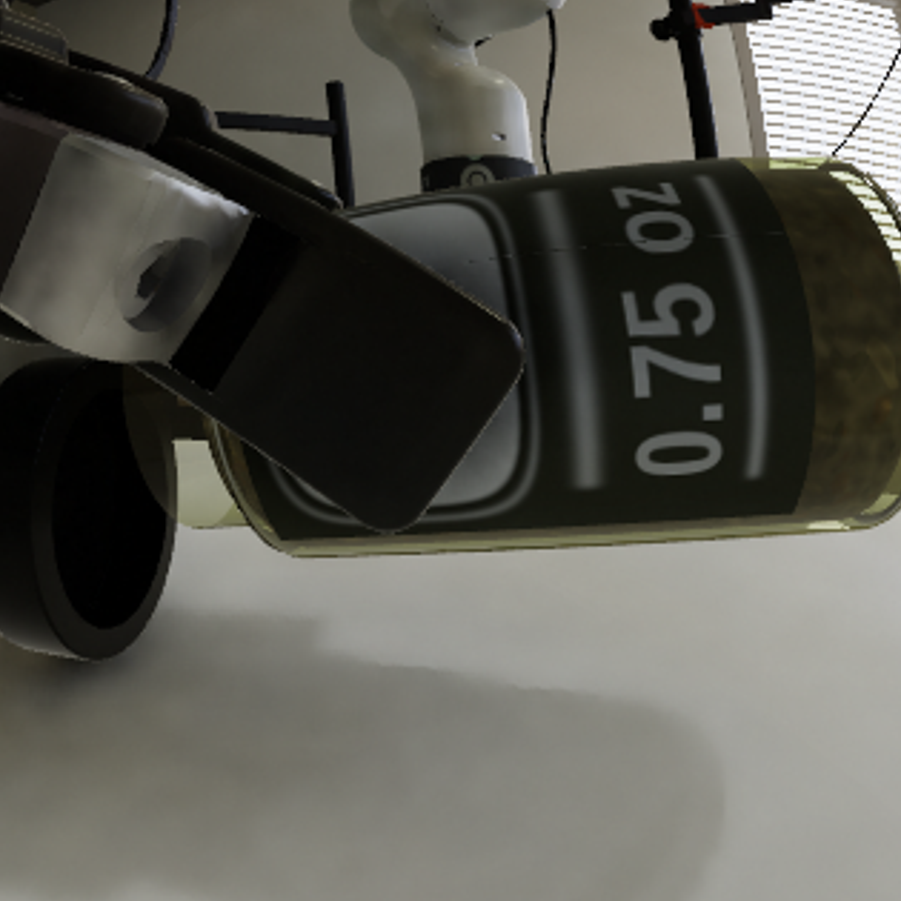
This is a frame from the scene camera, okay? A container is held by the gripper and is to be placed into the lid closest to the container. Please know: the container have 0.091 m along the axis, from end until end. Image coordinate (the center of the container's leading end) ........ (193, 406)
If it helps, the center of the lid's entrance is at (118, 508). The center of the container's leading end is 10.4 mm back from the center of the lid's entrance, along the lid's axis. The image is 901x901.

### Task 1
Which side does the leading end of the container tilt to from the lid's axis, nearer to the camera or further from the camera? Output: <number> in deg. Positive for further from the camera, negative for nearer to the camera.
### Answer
+7.7
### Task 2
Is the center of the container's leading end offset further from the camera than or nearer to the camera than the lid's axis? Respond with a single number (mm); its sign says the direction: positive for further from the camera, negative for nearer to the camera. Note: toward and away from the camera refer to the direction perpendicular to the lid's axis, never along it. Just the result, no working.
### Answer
+2.3
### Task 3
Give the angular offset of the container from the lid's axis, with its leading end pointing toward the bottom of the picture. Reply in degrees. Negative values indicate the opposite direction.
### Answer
+6.6
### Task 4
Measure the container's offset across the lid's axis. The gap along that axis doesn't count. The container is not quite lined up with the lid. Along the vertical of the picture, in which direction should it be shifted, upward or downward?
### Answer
Downward
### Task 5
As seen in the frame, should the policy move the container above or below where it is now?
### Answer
Below
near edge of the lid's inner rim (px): (51, 517)
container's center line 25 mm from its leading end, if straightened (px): (371, 407)
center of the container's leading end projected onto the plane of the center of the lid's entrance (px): (128, 407)
